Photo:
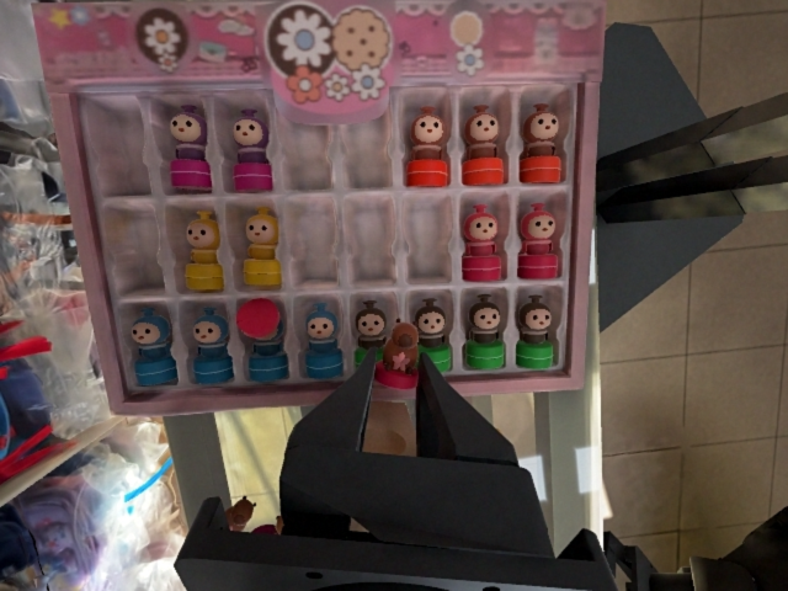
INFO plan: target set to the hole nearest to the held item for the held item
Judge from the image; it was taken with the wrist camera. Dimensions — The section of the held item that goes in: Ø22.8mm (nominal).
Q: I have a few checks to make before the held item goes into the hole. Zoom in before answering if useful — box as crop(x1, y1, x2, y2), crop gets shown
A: crop(290, 310, 500, 520)
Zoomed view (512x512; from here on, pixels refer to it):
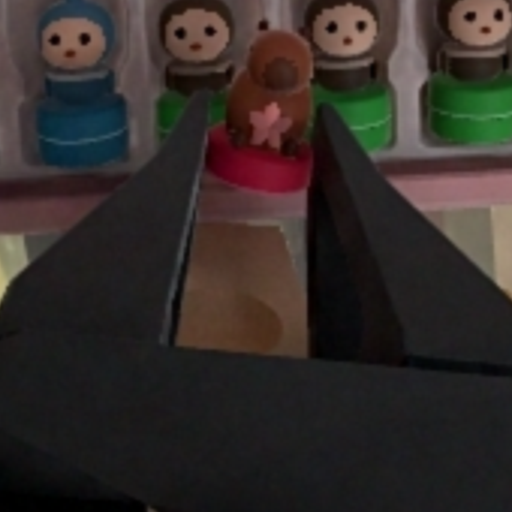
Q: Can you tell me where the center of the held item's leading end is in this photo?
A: [255, 169]
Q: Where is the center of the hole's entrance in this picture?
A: [221, 321]
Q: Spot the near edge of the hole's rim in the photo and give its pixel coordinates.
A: [216, 359]
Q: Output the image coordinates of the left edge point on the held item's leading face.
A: [200, 158]
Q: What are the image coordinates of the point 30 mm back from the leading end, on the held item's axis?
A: [284, 29]
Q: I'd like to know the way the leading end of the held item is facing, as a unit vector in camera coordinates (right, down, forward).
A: [-0.19, 0.97, 0.17]
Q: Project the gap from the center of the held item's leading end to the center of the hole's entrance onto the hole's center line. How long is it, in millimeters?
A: 35.8 mm
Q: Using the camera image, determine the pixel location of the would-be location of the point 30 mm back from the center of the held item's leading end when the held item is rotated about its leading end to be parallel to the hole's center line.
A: [274, 27]
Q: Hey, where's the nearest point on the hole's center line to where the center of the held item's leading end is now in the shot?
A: [242, 163]
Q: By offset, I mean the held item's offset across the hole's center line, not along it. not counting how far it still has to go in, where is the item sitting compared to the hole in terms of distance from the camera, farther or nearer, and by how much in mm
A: nearer, 2.5 mm
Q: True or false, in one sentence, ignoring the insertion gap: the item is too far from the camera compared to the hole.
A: False, it is not too far from the camera.
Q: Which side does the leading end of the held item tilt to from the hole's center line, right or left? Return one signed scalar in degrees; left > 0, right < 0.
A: 4.0
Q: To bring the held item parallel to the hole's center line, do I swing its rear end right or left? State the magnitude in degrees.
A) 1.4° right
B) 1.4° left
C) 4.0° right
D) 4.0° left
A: D
